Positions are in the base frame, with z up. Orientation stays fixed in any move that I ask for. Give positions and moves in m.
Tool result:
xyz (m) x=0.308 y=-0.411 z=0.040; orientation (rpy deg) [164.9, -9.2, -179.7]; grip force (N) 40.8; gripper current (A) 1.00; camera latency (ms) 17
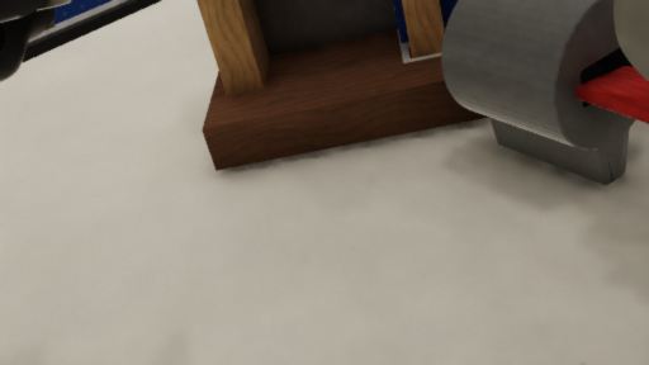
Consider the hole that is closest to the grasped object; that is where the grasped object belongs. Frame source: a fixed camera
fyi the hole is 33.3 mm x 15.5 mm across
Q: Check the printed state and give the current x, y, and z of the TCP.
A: x=0.308 y=-0.411 z=0.040

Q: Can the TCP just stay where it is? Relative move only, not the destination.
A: x=0.000 y=0.000 z=0.000
